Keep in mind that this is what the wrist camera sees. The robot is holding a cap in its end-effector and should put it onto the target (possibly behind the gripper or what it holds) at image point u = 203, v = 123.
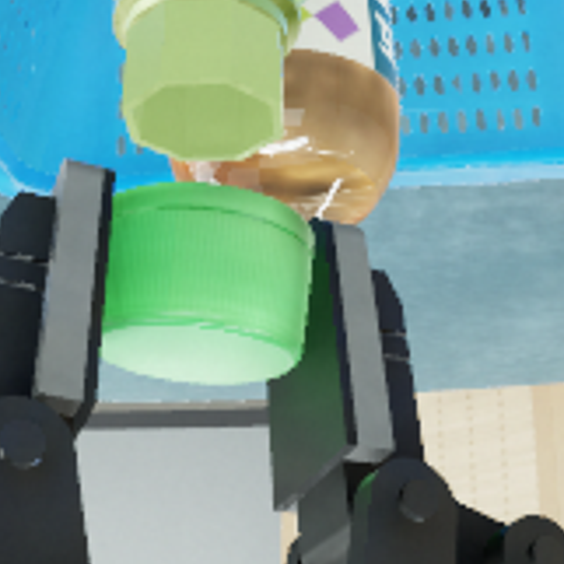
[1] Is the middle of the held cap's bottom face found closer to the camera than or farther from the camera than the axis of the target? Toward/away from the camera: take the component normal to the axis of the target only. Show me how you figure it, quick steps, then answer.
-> Leading end at [203, 230], target at [203, 123]
Gap along the axis ≈ 18.6 mm
Pushed straight on, it lands at [207, 117]
Its miss has a component of 6.3 px closer to the camera
Scale that way ≈ 3.5 px/mm
Offset = 6.3 / 3.5 = 1.8 mm
Final answer: Closer

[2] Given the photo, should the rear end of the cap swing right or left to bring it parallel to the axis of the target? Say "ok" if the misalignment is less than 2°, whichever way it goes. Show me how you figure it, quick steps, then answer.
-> Leading end at [203, 230]
10 mm back along its center line: [197, 297]
If it were straight, that would be at [201, 297]
The difference has a component of 4.5 px left
At about 7.38 px/mm, that's 4.5 / 7.38 = 0.6 mm
Its rear end leans asin(0.6 / 10) = 3° that way, so its leading end points right
Final answer: Right
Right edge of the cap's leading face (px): [312, 240]
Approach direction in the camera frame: [0.04, -0.88, 0.46]
